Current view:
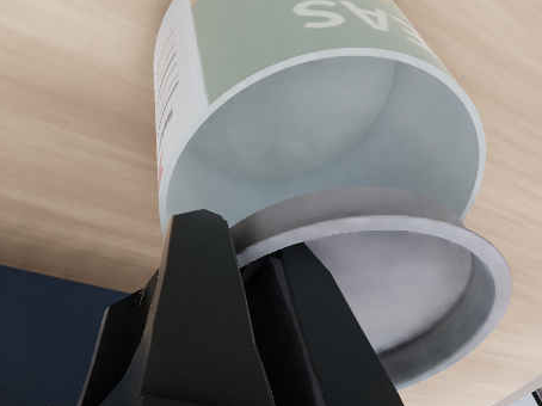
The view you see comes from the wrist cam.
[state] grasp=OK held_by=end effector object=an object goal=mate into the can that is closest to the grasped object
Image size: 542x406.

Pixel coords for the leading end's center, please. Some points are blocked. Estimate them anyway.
(328, 293)
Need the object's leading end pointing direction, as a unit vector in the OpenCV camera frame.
[-0.10, -0.79, 0.60]
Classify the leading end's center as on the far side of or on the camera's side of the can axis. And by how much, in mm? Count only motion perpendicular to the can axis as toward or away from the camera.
16.3 mm to the far side
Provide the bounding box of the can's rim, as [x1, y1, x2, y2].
[165, 56, 478, 307]
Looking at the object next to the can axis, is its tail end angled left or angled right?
left
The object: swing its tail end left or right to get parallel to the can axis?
right
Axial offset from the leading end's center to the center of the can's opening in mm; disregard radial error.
7.5 mm
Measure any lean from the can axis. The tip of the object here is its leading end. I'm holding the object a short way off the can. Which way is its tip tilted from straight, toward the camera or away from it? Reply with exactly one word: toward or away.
toward
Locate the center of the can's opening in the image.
(323, 209)
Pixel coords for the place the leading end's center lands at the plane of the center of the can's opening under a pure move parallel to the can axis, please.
(320, 267)
